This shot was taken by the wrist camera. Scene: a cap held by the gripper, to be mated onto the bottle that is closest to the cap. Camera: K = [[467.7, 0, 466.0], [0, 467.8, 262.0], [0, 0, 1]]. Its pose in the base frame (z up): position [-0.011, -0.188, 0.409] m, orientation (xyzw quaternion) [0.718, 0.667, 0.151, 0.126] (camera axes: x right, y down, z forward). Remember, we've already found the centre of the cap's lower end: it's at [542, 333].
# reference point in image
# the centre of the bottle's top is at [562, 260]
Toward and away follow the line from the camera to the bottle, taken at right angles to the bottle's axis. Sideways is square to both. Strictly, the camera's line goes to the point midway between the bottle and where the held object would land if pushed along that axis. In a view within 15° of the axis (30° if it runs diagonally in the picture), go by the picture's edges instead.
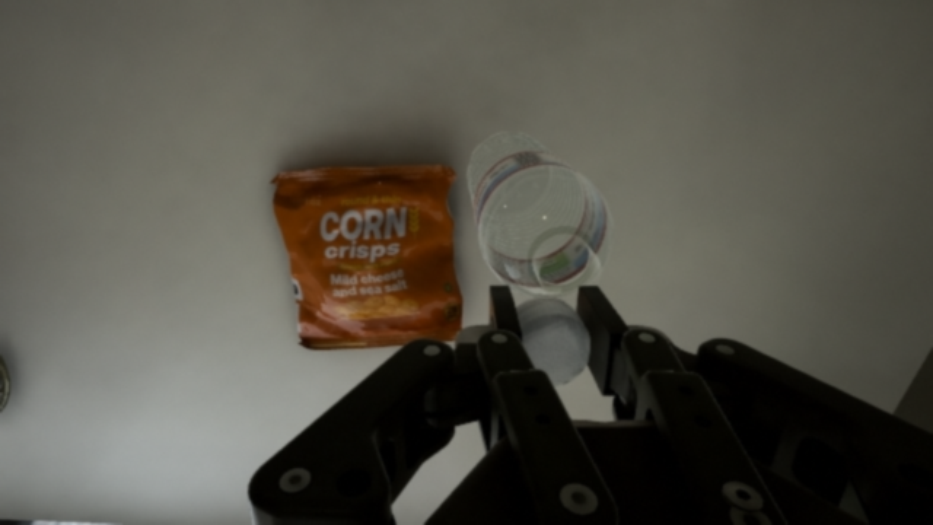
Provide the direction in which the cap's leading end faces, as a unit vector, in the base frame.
[0.09, 0.00, -1.00]

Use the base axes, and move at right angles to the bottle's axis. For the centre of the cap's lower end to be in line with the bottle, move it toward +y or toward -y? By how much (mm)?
15.2 mm +y

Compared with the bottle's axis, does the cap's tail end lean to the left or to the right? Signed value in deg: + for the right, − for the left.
2.3

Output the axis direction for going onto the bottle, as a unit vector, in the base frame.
[0.00, 0.00, -1.00]

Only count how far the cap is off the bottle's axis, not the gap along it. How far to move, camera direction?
5.6 mm toward the camera.

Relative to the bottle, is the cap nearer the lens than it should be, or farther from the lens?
Farther

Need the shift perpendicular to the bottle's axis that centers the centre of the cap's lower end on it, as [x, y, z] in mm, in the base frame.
[-12.7, 15.2, 0.0]

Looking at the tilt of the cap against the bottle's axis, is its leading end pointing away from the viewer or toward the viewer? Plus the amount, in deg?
4.9° away

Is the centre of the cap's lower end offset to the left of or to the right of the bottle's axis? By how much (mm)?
19.0 mm left
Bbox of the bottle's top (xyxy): [527, 227, 597, 292]
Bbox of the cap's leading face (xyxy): [503, 296, 581, 368]
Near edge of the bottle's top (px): [548, 231]
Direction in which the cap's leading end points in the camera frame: [-0.05, -0.29, 0.95]
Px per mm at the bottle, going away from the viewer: 2.2
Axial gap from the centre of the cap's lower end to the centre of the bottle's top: 34.7 mm
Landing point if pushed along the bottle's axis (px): [526, 290]
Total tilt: 5.4°
